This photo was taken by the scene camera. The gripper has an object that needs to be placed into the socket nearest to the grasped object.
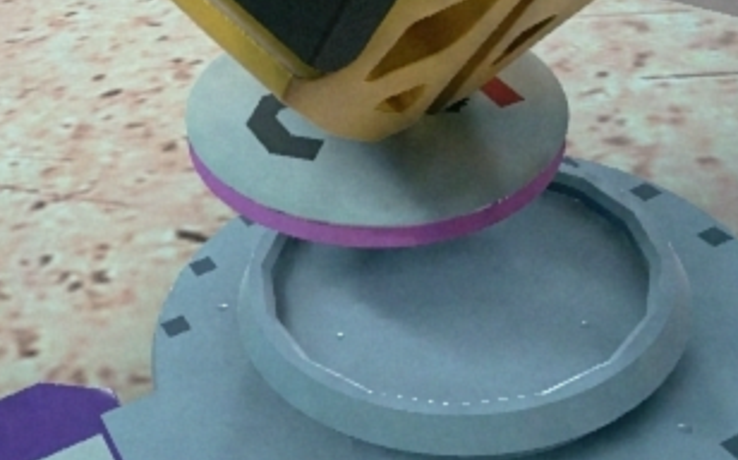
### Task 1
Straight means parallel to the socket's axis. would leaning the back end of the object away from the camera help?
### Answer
yes
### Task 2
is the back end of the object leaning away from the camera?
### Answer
no
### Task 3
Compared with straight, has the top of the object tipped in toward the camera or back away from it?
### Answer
It has tipped 4 degrees in toward the camera.
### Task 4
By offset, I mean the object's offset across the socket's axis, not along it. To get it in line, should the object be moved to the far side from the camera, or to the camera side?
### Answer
To the camera side, 4 mm.
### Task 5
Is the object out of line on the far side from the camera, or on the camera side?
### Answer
On the far side from the camera, 4 mm.
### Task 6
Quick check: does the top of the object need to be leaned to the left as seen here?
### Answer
Yes.
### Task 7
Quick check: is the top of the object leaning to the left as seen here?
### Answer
No.
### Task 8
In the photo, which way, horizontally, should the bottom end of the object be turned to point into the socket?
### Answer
Right
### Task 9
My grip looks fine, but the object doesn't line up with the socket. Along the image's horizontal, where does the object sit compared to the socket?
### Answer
To the left of it.
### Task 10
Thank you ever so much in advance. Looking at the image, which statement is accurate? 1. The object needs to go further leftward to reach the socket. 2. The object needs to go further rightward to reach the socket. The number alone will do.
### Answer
2
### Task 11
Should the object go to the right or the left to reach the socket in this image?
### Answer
The right
